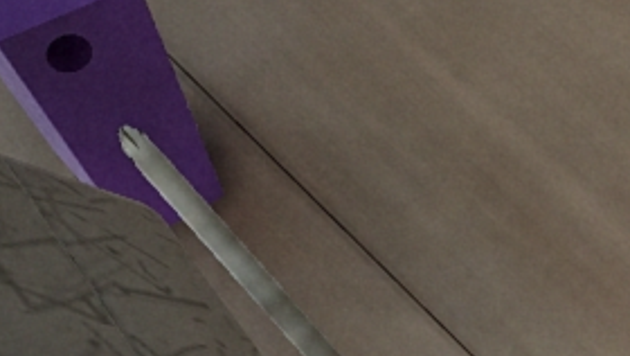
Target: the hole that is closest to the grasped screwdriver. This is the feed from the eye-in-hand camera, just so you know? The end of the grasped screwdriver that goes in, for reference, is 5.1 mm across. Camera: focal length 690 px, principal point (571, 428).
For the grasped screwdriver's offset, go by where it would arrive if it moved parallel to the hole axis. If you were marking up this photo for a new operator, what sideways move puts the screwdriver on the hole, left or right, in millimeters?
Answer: Right, 1.8 mm
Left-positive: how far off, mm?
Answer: 1.8 mm
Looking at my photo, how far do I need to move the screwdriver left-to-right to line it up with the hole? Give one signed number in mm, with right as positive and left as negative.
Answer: +1.8 mm
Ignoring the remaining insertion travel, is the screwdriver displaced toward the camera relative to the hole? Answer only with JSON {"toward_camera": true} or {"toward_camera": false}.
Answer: {"toward_camera": false}
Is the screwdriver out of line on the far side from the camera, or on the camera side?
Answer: On the far side from the camera, 1.9 mm.
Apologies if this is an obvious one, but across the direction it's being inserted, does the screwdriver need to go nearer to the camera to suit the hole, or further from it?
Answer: nearer
